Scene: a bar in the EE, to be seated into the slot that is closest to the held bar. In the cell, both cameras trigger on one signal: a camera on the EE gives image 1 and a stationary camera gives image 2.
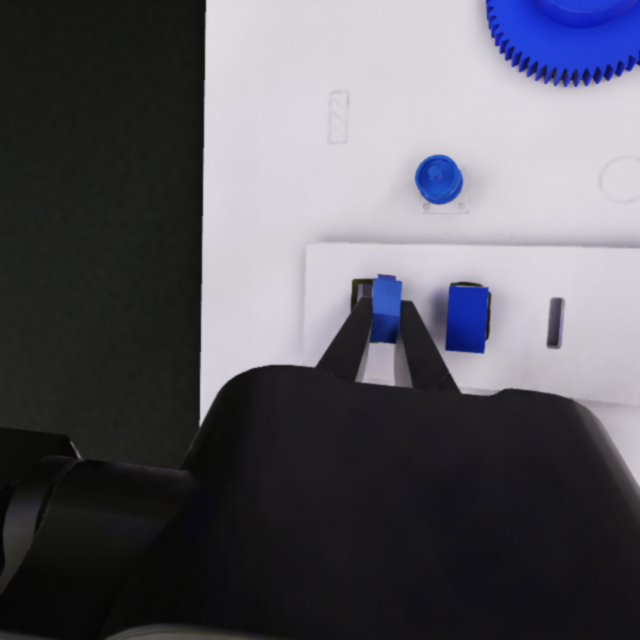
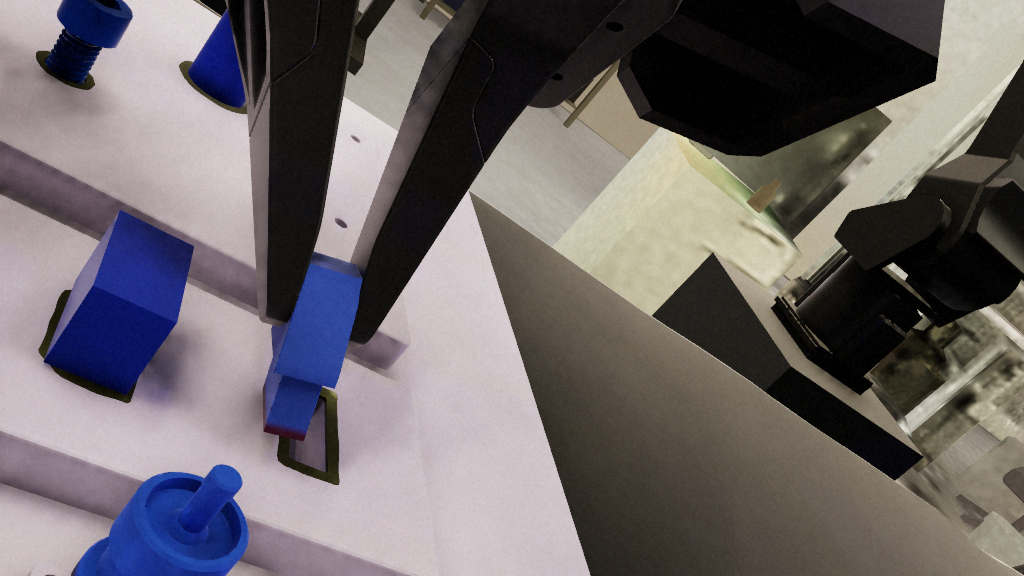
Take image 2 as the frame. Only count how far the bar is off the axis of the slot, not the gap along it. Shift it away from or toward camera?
Away

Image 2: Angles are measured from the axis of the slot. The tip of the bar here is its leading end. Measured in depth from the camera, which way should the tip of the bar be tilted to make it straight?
Away from the camera

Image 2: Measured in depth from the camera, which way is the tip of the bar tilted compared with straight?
Toward the camera

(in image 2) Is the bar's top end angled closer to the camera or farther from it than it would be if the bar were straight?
It's angled farther from the camera.

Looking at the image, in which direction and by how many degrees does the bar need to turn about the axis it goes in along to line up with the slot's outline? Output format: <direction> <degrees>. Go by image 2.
counterclockwise 5

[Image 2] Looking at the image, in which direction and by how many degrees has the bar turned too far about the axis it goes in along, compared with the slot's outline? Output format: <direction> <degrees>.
clockwise 5

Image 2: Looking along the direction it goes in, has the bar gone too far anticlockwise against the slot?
No

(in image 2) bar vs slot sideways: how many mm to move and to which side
5 mm, right

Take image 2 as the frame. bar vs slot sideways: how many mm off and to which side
5 mm, left

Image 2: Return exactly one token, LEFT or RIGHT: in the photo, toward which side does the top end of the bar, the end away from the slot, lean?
LEFT

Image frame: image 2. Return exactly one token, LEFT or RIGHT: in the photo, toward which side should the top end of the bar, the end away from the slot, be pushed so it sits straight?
RIGHT

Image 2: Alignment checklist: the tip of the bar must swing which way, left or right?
left
